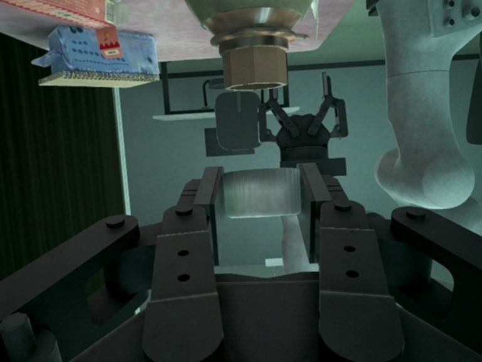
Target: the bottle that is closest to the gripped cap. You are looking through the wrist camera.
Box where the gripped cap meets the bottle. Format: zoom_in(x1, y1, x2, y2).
zoom_in(160, 40, 380, 260)
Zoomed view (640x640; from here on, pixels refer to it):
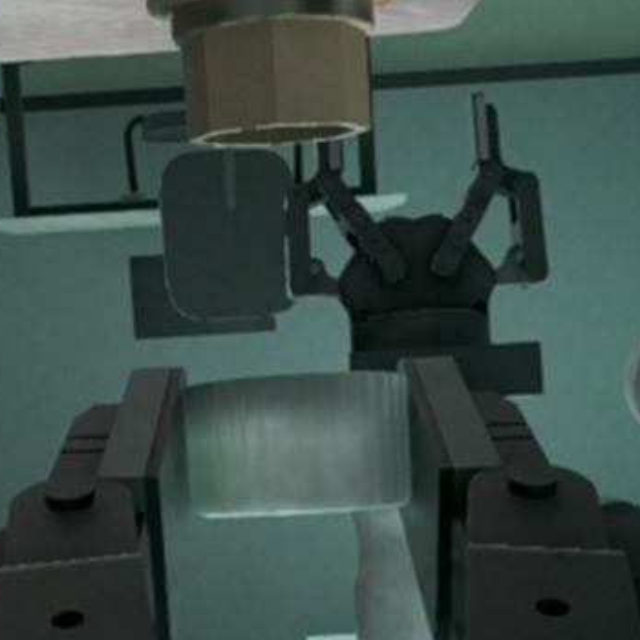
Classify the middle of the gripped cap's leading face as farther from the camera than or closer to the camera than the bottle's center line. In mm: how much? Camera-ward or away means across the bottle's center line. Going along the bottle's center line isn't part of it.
Closer, 5.0 mm
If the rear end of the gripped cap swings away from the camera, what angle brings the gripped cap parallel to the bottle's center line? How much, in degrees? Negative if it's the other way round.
10
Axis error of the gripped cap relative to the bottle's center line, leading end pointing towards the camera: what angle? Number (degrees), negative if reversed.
-10
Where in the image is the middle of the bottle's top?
[279, 135]
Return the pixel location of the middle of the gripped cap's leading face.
[294, 382]
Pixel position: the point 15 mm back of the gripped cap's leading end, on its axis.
[301, 499]
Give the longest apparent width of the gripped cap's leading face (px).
224 px
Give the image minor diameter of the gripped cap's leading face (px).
18 px
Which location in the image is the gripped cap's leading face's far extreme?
[295, 390]
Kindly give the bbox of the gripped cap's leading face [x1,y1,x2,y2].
[183, 370, 407, 392]
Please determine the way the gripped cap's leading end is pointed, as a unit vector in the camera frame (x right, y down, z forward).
[-0.05, -1.00, 0.06]
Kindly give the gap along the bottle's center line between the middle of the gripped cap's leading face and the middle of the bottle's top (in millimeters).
31.7 mm
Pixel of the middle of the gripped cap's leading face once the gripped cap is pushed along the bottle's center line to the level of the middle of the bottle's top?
[280, 131]
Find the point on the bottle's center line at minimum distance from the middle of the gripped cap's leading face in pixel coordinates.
[293, 379]
